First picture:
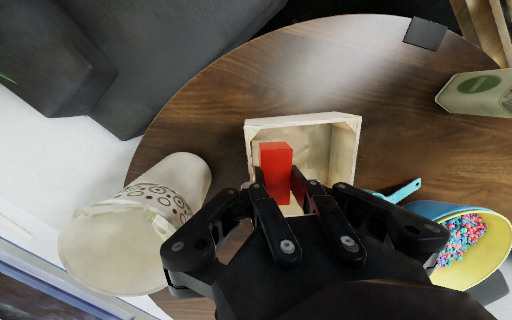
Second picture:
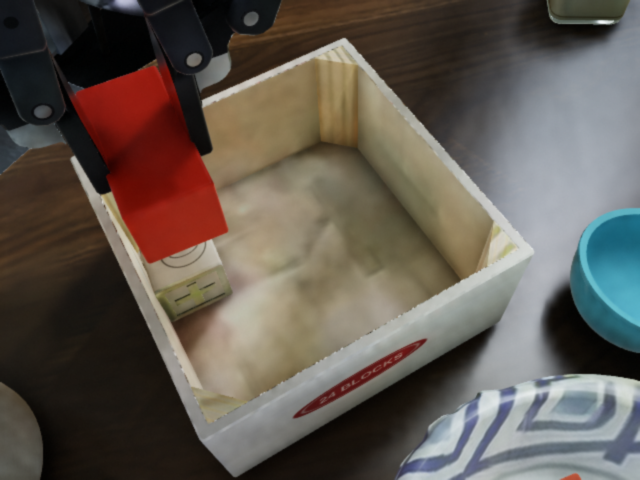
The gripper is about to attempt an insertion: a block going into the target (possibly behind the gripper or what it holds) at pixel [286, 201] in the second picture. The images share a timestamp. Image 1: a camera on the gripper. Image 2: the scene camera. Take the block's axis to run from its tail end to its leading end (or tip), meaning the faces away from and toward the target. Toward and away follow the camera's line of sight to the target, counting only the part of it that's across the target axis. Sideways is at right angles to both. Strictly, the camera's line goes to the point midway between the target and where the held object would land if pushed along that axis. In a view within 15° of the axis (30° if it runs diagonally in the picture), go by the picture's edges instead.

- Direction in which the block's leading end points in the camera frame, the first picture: [-0.07, -0.34, 0.94]

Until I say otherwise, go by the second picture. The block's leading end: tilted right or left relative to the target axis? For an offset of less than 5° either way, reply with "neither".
neither
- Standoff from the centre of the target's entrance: 14.2 mm
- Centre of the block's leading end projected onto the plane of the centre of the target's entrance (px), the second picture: (172, 208)

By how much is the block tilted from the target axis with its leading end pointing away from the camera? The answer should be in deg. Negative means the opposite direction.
-0.9
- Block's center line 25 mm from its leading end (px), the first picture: (275, 177)
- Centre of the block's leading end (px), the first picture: (271, 168)
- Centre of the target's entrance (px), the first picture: (302, 175)
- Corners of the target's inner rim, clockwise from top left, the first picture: (247, 130), (358, 119), (346, 211), (257, 220)
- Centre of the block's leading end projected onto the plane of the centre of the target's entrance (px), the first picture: (270, 163)
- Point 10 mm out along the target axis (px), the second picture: (284, 186)

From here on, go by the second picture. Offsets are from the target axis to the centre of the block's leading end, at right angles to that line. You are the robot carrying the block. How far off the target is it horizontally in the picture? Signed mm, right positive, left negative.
-42.1 mm
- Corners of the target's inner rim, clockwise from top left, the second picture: (82, 159), (341, 45), (518, 249), (207, 425)
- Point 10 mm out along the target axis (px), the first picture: (305, 179)
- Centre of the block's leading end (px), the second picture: (162, 186)
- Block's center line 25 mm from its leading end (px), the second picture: (143, 141)
